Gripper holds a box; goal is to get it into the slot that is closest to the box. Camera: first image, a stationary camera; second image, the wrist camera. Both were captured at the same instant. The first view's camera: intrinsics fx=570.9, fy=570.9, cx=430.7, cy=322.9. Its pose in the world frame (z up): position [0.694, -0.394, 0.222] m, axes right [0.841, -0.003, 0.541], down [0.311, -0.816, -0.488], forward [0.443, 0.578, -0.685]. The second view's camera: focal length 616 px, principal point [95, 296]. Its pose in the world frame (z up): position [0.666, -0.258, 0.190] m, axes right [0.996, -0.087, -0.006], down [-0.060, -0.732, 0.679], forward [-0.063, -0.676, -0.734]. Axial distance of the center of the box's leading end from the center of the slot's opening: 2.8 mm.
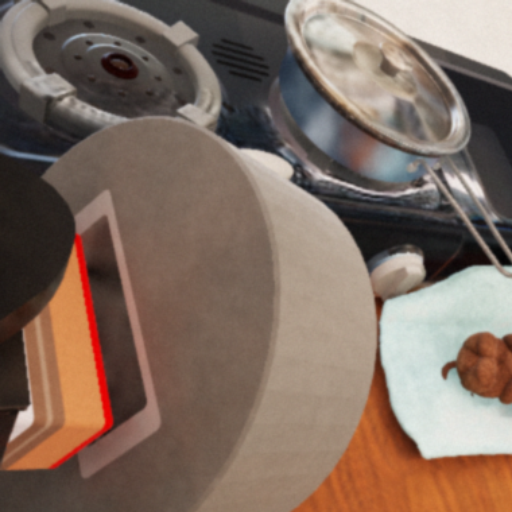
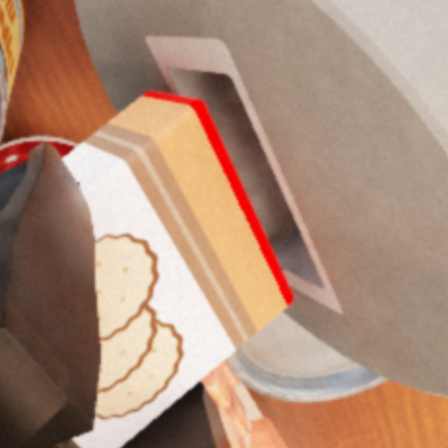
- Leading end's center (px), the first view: [70, 345]
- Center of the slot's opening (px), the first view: [96, 326]
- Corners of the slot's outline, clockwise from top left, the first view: [51, 255], [106, 213], [149, 410], [84, 448]
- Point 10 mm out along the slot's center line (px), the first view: [51, 317]
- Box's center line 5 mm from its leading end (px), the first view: [47, 342]
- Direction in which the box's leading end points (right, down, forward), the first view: [0.41, 0.20, 0.89]
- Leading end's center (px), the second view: [228, 198]
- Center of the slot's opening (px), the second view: [250, 185]
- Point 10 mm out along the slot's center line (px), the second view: [208, 221]
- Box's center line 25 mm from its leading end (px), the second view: [126, 282]
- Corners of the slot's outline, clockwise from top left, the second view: [162, 60], [230, 75], [328, 295], [263, 257]
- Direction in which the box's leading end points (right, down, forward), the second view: [0.77, -0.63, 0.07]
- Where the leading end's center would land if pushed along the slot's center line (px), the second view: [239, 189]
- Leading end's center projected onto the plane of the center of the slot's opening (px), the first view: [83, 347]
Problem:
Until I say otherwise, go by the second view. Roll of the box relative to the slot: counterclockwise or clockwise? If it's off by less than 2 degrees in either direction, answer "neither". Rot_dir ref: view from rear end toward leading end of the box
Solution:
neither
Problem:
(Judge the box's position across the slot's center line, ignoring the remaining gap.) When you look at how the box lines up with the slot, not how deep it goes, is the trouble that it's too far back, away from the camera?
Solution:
Yes
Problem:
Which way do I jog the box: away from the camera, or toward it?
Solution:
toward
